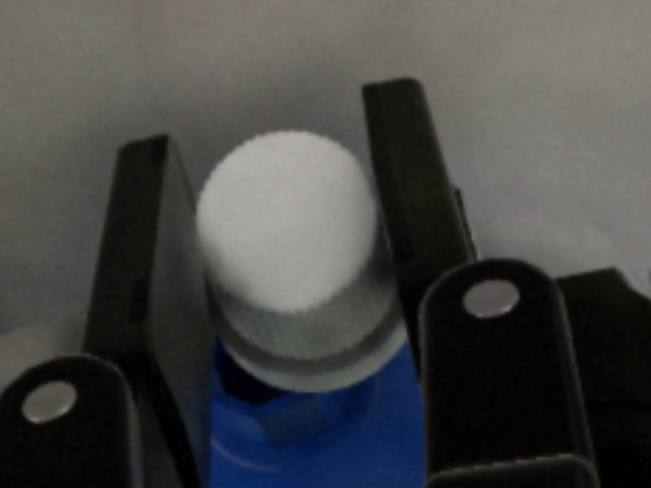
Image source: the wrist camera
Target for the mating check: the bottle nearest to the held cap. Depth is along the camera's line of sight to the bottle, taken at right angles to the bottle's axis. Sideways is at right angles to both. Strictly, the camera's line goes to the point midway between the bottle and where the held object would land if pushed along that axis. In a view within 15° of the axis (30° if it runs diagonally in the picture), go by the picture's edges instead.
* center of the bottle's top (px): [264, 339]
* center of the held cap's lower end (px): [313, 283]
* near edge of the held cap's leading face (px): [364, 380]
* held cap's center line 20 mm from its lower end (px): [286, 226]
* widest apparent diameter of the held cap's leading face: 216 px
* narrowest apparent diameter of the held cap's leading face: 209 px
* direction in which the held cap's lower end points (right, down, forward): [0.13, 0.48, 0.87]
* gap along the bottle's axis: 11 mm
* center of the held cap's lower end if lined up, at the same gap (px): [242, 300]
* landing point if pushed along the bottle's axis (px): [331, 322]

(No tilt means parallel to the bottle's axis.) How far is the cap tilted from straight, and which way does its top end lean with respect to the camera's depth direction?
9 degrees, top end toward the camera

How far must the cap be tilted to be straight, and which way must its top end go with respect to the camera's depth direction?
9 degrees, top end away from the camera

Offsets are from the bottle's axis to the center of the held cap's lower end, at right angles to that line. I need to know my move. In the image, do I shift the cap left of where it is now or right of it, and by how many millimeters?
Left of it, 8 mm

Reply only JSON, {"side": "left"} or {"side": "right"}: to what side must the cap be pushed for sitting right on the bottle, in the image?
{"side": "left"}
